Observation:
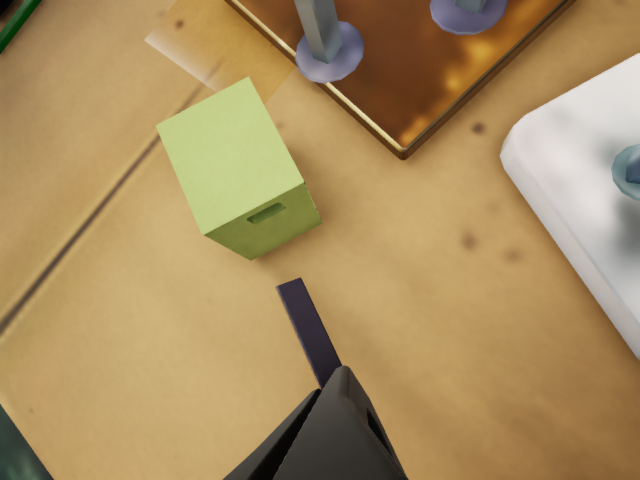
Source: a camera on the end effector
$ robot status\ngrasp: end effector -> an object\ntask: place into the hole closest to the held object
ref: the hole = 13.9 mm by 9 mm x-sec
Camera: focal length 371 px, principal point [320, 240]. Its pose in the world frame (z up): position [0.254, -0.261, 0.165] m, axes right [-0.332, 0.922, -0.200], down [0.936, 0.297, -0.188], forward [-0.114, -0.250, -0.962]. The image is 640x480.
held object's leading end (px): [287, 281]
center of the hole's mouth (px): [266, 213]
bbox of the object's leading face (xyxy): [275, 275, 300, 287]
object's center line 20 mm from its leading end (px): [313, 338]
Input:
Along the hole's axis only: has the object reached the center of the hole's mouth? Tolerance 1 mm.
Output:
no
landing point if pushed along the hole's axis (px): [256, 215]
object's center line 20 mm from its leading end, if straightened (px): [314, 337]
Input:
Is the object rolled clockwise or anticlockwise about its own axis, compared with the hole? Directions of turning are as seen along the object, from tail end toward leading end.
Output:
clockwise
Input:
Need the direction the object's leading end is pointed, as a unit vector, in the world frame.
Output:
[-0.70, -0.72, -0.02]
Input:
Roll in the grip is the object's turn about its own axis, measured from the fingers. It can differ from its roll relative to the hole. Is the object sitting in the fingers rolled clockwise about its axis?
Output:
yes
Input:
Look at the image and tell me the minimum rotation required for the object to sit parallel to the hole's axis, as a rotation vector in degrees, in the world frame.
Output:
[-1, 1, 1]
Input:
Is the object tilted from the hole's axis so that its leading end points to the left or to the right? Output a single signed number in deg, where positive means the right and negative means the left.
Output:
1
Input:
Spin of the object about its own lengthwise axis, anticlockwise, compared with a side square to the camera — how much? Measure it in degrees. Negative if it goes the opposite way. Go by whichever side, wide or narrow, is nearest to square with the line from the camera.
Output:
-18
